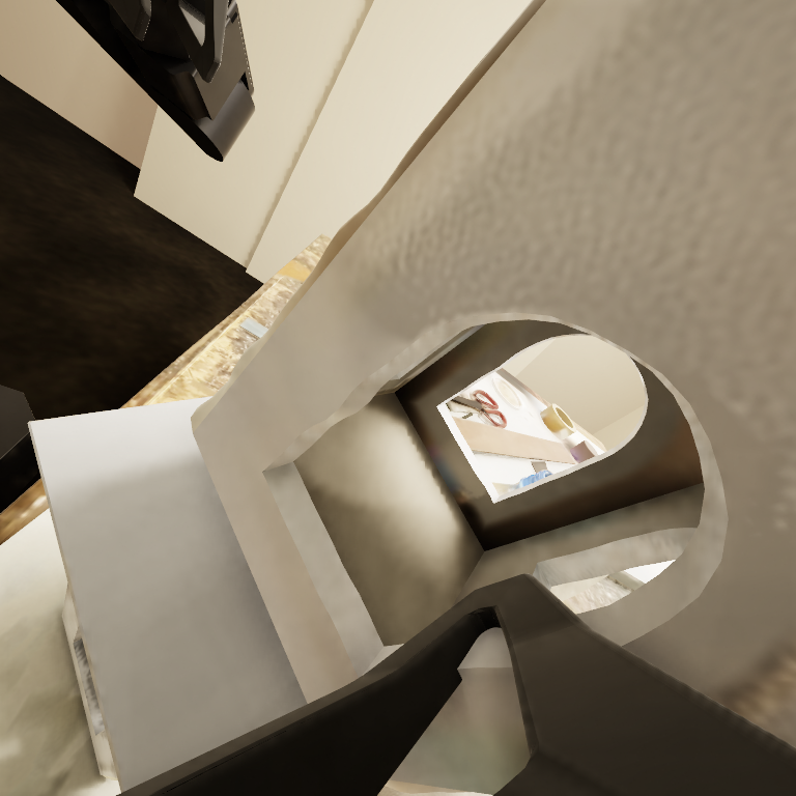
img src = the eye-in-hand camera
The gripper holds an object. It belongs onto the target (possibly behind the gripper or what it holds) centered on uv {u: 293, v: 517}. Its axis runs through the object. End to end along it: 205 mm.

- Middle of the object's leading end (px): x=378, y=505
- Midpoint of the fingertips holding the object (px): x=542, y=657
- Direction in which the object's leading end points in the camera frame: [-0.70, 0.50, 0.51]
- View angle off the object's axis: 47 degrees
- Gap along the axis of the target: 24.9 mm
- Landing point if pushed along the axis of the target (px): x=345, y=530
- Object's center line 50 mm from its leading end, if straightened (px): x=474, y=435

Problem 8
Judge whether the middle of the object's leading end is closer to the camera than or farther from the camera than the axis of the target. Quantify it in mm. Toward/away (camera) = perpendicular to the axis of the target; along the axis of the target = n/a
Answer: Farther, 15.7 mm

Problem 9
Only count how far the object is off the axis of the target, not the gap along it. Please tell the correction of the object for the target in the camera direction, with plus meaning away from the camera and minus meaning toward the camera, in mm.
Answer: -15.7 mm

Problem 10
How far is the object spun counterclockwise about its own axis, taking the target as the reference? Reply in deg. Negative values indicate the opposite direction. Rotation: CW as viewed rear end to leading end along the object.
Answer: 1

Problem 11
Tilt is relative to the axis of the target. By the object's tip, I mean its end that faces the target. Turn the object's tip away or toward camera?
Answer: away

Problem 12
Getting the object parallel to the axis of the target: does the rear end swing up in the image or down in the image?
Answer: Up

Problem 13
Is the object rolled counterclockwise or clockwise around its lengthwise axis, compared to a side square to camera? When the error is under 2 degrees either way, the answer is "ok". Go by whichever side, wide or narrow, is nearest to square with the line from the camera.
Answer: Counterclockwise
